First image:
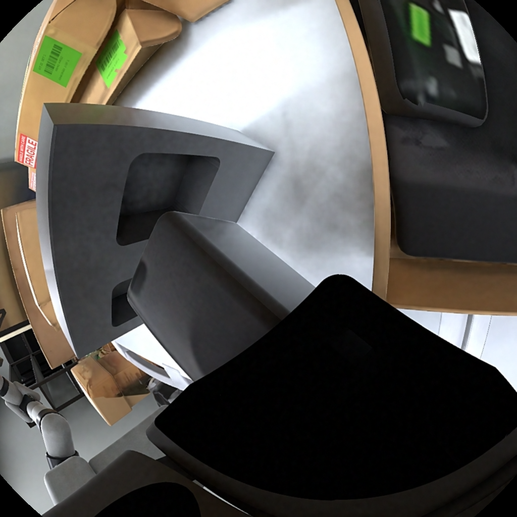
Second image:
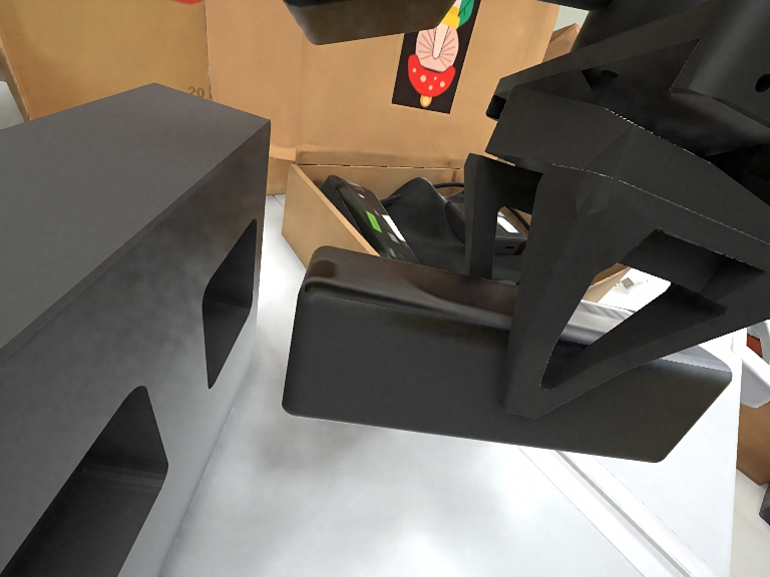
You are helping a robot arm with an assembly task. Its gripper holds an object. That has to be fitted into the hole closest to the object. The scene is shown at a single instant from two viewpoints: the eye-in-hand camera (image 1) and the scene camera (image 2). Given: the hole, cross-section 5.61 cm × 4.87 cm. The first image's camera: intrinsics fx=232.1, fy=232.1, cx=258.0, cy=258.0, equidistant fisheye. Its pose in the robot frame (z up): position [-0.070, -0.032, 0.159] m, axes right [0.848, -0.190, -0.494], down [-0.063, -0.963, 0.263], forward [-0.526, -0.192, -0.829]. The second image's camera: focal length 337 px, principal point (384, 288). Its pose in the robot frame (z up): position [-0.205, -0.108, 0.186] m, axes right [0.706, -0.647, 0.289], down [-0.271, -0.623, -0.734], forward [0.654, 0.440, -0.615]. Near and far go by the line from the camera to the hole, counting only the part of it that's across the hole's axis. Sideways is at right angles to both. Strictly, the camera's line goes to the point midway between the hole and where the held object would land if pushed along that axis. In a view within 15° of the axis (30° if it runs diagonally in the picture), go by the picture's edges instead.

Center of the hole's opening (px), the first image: (170, 198)
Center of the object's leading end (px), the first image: (180, 254)
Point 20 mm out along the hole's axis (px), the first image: (194, 221)
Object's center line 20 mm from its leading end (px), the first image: (210, 283)
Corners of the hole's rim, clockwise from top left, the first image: (132, 152), (223, 157), (193, 227), (114, 248)
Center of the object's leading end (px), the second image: (297, 324)
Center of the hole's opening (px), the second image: (233, 303)
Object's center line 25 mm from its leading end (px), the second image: (365, 335)
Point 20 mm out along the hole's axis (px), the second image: (284, 315)
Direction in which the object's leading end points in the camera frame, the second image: [-0.97, -0.18, -0.17]
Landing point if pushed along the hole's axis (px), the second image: (220, 306)
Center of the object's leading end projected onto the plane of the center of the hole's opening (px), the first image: (149, 220)
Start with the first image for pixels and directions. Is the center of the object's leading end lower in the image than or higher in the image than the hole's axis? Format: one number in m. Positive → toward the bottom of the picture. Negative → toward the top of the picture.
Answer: 0.0152
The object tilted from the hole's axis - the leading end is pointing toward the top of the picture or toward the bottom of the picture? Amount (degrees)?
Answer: Down, 1 deg
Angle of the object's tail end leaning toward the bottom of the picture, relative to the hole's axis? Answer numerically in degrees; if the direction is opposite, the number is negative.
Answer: -1
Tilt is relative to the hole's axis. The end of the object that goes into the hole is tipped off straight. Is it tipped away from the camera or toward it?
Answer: away
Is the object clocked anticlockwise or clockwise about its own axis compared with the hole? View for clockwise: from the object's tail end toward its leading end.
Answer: Clockwise
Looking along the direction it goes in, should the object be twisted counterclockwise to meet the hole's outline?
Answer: Yes.
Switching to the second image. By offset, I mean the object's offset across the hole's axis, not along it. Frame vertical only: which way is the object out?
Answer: Toward the bottom
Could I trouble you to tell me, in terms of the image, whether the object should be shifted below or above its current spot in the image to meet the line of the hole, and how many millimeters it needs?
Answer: Above, 2.1 mm
